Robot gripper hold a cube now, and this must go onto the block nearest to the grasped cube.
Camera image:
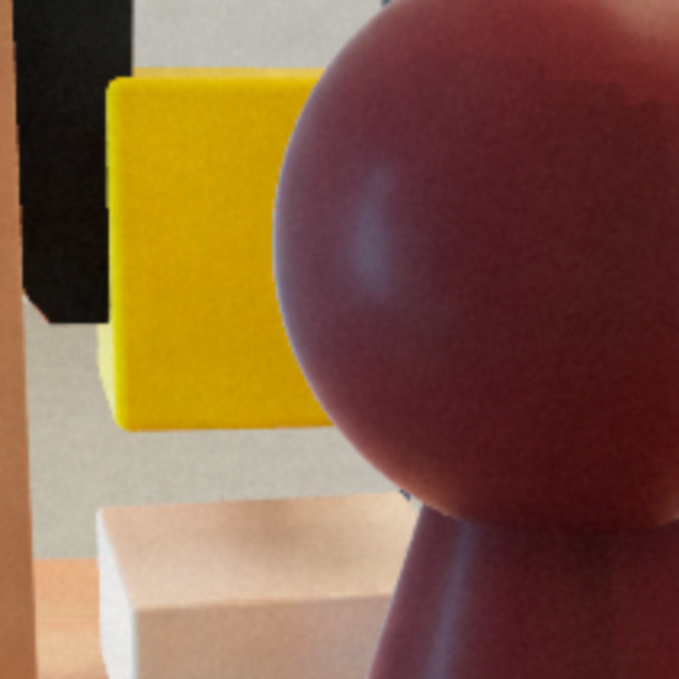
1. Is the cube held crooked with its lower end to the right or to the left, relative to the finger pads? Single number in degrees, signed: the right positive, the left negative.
0

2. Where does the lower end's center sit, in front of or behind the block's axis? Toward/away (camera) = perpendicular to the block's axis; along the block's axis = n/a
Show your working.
Lower end at [271, 403], block at [276, 544]
Gap along the axis ≈ 11.3 mm
Pushed straight on, it lands at [272, 527]
Its miss has a component of 16.9 px away from the viewer
Scale that way ≈ 3.45 px/mm
Offset = 16.9 / 3.45 = 4.9 mm
Answer: Behind

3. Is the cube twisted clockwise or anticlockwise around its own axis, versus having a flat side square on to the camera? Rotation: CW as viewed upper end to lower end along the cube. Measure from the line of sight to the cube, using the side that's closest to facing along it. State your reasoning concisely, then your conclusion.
Across its lower end, its midline runs from [106, 407] to [431, 400]
Square to the camera, that would run from [106, 404] to [433, 402]
So it's rolled about 6° anticlockwise
Answer: Anticlockwise

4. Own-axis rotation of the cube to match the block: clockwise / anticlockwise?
Anticlockwise

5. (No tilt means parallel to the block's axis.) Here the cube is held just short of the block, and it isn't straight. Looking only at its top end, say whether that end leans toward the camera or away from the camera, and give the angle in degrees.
Away from the camera, 6°

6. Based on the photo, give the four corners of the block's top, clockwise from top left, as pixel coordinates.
[94, 505], [404, 490], [475, 586], [127, 607]

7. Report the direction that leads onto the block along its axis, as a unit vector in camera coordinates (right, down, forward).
[-0.03, 0.95, 0.31]

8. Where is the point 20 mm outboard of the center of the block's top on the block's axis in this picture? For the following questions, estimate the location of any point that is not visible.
[275, 317]

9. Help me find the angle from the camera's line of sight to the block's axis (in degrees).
72

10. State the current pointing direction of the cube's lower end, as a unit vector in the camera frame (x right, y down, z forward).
[-0.01, 0.98, 0.22]

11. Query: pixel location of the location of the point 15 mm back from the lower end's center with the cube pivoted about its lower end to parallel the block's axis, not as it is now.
[269, 232]
